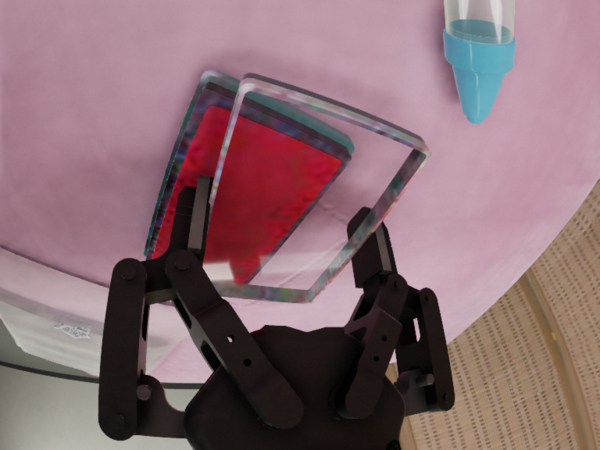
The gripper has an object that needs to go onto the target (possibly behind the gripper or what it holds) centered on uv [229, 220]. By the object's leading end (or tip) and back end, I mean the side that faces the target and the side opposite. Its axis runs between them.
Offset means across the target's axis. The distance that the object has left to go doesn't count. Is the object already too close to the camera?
Yes
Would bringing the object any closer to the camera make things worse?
Yes
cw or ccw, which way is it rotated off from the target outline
ccw
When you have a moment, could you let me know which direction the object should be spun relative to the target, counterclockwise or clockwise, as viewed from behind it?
Clockwise
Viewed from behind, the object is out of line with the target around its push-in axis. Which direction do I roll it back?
Clockwise
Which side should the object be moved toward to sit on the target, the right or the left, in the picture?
left
